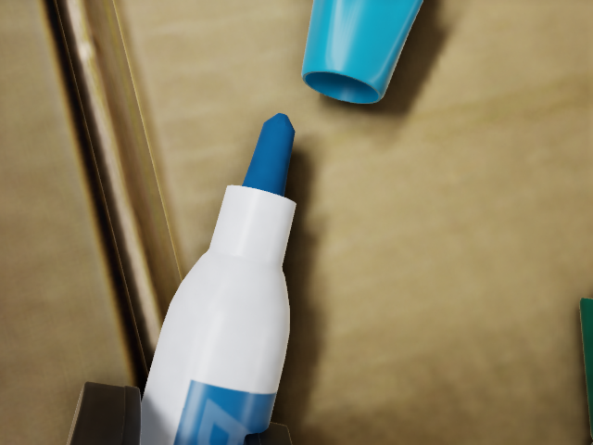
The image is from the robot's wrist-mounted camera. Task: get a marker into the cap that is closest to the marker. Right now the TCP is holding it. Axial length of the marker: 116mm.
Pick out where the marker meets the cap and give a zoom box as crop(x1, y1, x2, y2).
crop(80, 0, 420, 340)
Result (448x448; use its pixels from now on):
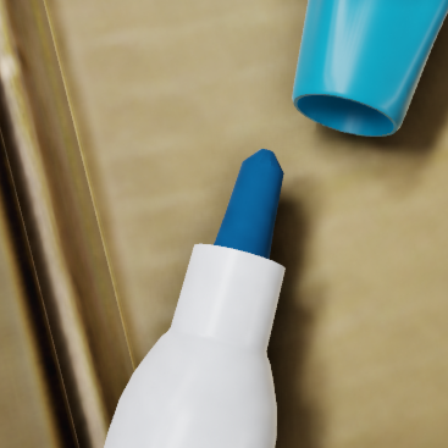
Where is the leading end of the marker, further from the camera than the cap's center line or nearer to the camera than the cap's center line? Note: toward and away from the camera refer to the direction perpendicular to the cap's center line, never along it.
nearer
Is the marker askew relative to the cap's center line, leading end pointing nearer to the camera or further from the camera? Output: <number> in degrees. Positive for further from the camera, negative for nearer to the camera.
1
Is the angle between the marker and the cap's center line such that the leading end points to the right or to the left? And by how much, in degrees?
1° left
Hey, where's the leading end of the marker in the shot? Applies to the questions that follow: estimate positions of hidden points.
(267, 151)
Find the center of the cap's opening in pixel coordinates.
(345, 116)
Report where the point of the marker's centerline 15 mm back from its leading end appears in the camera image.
(232, 284)
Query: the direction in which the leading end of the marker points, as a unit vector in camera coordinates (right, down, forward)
[0.24, -0.96, 0.11]
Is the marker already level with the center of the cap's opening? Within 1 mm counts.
no
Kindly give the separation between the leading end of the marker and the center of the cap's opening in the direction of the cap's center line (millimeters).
6
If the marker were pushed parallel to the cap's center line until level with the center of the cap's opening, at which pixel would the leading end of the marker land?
(282, 96)
